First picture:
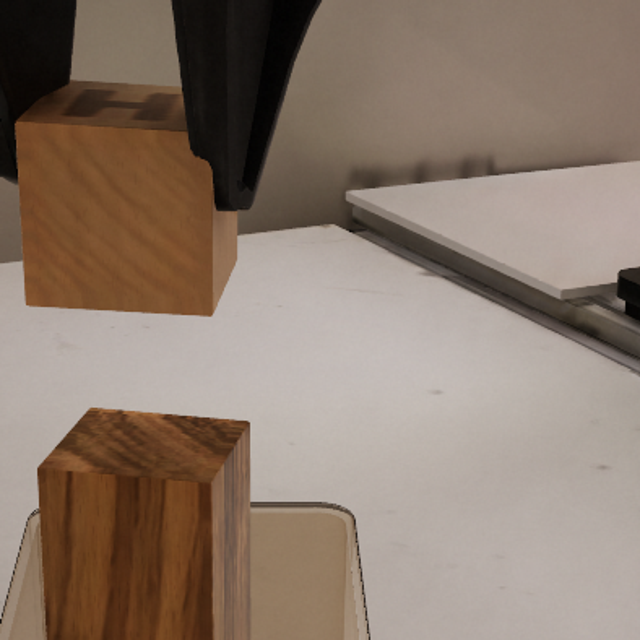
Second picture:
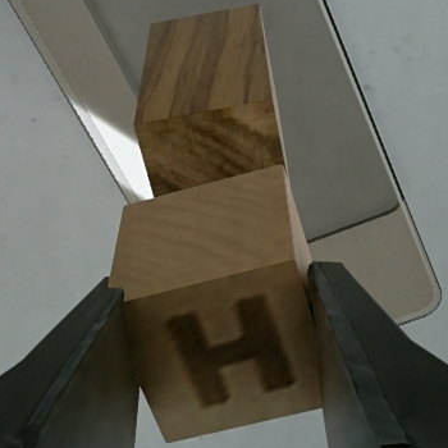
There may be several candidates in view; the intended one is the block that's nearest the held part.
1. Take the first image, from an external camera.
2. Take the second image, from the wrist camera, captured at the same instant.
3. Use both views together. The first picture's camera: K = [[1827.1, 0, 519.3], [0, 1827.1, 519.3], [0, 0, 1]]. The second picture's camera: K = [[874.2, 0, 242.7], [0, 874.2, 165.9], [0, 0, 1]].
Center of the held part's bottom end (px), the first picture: (136, 283)
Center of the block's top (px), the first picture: (147, 442)
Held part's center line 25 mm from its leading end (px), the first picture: (131, 132)
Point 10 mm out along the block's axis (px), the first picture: (146, 387)
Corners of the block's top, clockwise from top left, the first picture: (89, 405), (251, 419), (211, 483), (34, 467)
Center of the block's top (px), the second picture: (216, 172)
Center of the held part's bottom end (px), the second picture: (225, 250)
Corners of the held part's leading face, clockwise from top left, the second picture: (122, 204), (282, 162), (322, 294), (174, 330)
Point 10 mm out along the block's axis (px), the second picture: (216, 197)
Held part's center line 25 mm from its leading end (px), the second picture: (226, 339)
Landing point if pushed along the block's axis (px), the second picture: (223, 174)
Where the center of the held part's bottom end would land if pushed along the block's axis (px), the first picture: (140, 440)
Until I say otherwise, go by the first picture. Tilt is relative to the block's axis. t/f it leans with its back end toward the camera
true
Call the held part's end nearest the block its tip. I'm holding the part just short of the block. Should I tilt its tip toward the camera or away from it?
Toward the camera.
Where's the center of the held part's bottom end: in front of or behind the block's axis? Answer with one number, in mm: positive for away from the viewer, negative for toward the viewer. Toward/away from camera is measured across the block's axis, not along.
+1.1
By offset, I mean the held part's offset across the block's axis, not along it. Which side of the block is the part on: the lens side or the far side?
the far side
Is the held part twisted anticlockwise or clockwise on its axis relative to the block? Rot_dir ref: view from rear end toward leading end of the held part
Anticlockwise
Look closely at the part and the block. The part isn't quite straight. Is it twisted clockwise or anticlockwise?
anticlockwise
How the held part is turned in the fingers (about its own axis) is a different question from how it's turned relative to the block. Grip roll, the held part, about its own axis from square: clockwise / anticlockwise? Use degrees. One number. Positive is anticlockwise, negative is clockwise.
+13
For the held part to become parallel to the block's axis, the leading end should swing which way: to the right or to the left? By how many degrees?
0°
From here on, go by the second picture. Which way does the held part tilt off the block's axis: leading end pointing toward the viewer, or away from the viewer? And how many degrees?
Away, 1°
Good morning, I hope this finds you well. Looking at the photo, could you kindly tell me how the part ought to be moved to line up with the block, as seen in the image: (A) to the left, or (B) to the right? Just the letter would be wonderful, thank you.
A
